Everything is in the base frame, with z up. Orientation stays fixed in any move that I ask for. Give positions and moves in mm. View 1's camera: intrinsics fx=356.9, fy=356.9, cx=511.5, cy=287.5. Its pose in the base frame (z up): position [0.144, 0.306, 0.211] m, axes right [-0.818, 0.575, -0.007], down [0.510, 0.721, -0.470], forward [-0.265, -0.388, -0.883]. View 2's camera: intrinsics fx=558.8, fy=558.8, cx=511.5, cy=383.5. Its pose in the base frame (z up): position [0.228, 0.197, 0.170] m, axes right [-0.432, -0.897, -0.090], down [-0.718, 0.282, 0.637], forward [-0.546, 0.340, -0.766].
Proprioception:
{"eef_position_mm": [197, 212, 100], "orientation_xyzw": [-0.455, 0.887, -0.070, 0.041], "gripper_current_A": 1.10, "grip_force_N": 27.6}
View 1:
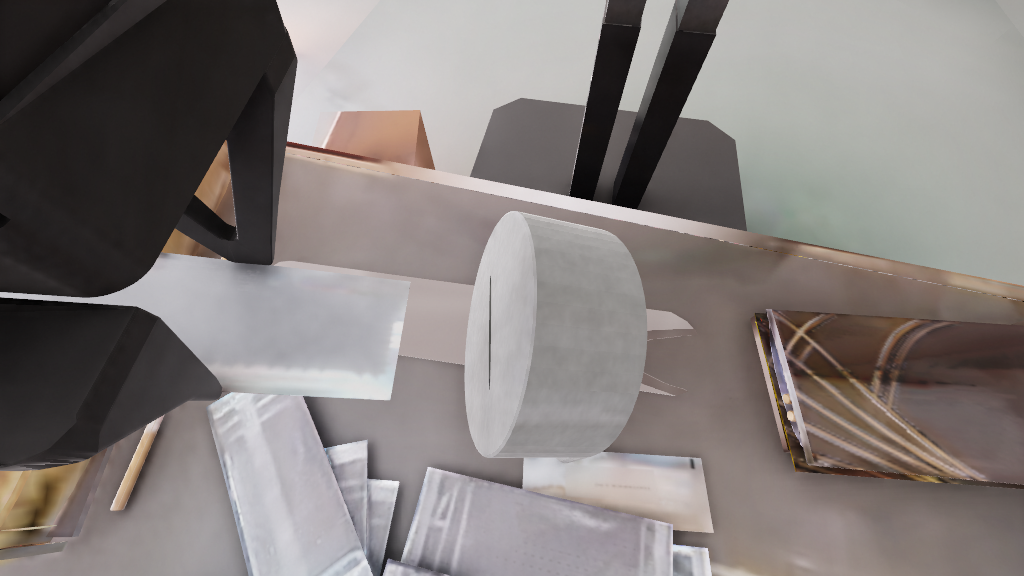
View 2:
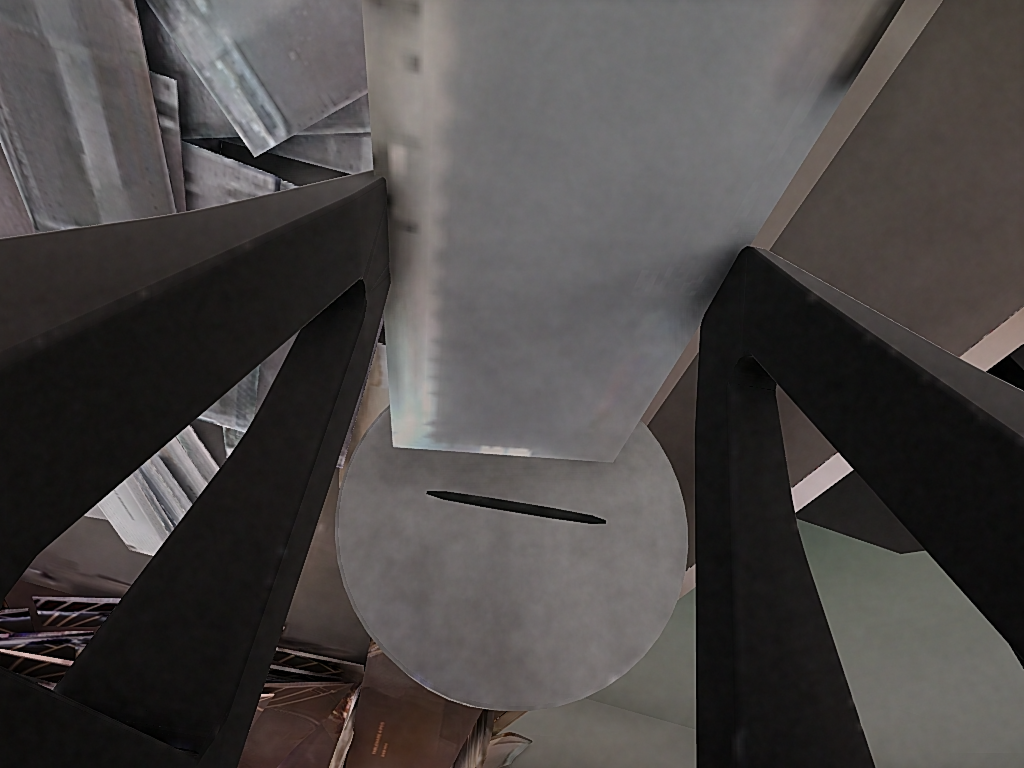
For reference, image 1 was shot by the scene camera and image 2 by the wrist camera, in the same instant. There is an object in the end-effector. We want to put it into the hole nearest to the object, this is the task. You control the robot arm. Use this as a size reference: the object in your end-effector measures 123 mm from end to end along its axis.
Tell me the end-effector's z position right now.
100 mm
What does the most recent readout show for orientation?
[-0.455, 0.887, -0.070, 0.041]
